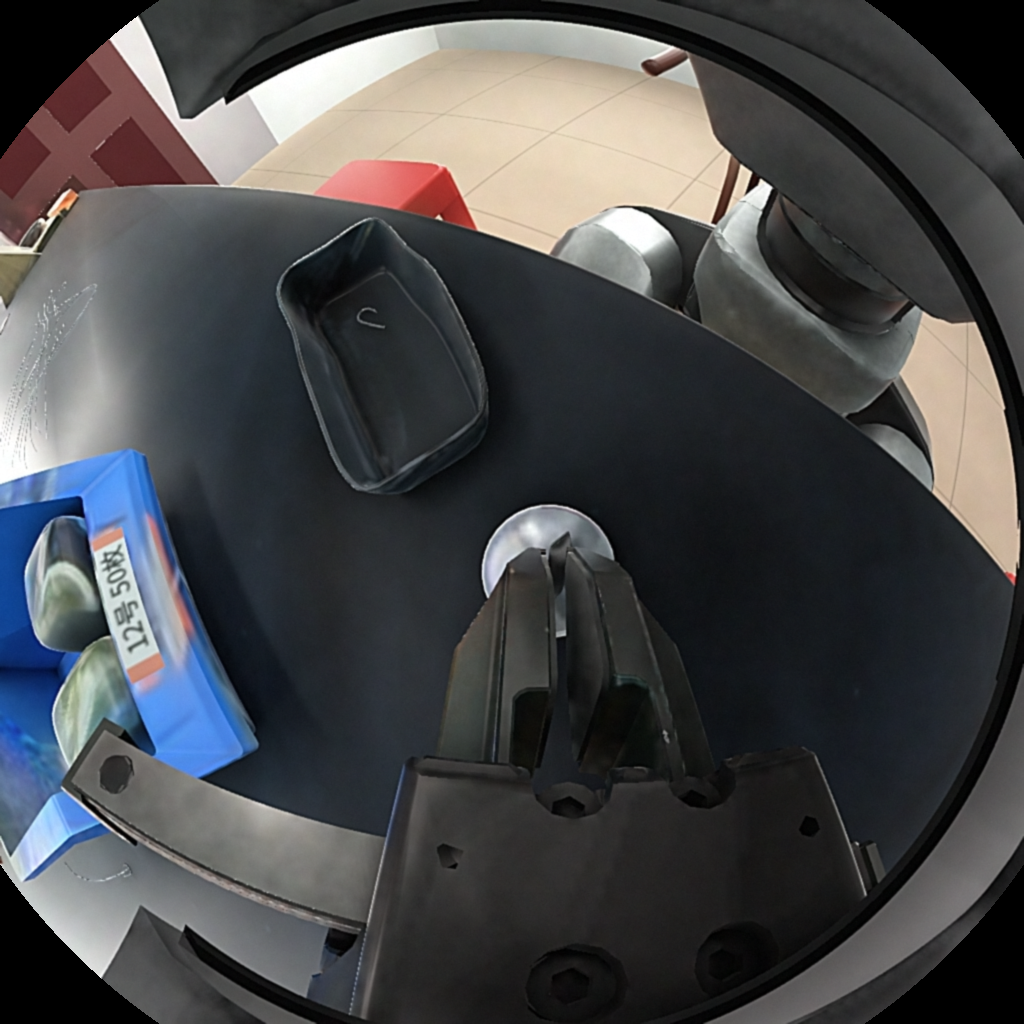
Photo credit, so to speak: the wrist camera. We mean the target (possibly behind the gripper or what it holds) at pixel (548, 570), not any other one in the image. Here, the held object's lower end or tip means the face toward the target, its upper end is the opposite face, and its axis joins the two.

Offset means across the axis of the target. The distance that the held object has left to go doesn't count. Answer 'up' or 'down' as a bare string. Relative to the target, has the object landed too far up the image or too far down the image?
up
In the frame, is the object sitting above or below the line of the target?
Above
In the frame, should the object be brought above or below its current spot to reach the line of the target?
Below
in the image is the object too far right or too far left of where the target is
too far right
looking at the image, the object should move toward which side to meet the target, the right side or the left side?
the left side
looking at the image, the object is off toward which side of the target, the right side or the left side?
the right side
